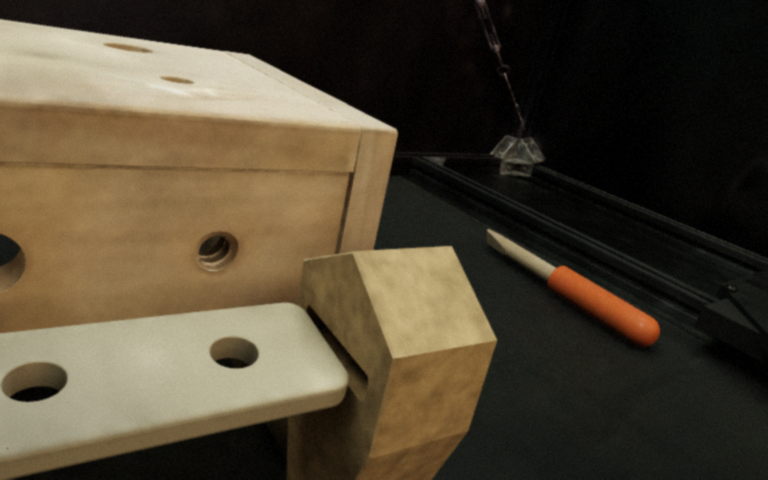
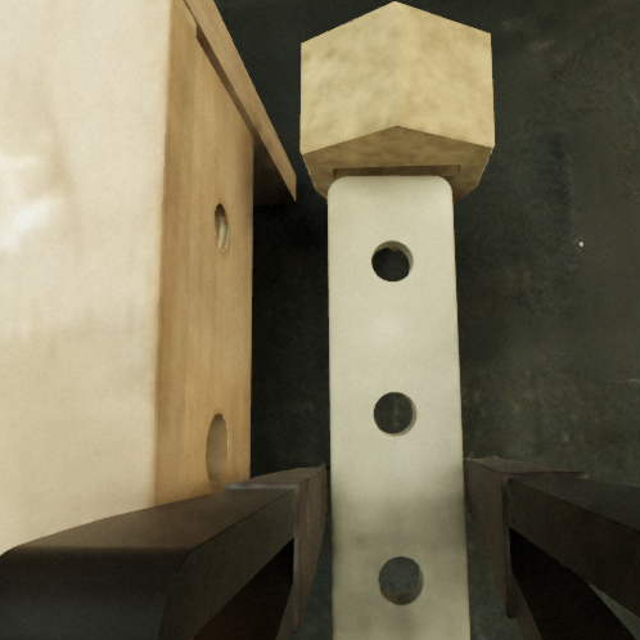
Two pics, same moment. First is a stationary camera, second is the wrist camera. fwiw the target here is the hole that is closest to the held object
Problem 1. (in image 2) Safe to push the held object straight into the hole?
No. Roll the held object 6 deg counterclockwise, as seen from its back end. Shift the held object 2 mm right. Then push it straight in.

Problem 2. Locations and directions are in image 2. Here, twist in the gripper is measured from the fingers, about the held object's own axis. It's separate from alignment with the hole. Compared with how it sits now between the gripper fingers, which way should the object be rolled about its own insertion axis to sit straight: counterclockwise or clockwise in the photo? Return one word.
counterclockwise

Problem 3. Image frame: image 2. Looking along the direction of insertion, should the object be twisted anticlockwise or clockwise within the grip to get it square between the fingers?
anticlockwise
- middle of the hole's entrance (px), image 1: (333, 350)
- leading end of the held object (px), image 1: (324, 348)
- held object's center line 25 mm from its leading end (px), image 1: (217, 366)
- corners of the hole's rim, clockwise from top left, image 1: (307, 303), (369, 378), (363, 405), (303, 327)
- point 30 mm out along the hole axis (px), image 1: (201, 371)
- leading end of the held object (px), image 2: (389, 178)
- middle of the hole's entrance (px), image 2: (395, 171)
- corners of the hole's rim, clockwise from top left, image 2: (331, 168), (461, 164), (457, 175), (334, 179)
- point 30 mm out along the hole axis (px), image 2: (397, 291)
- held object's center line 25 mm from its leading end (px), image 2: (392, 277)
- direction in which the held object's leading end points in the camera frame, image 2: [-0.01, -0.99, 0.14]
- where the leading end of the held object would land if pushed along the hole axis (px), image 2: (389, 172)
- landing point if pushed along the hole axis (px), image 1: (329, 348)

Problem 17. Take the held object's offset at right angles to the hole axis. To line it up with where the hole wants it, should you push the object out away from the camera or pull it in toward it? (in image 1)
Pull in

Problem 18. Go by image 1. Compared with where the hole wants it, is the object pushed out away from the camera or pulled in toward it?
Pushed out

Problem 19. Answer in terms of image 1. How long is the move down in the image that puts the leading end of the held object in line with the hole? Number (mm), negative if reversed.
1
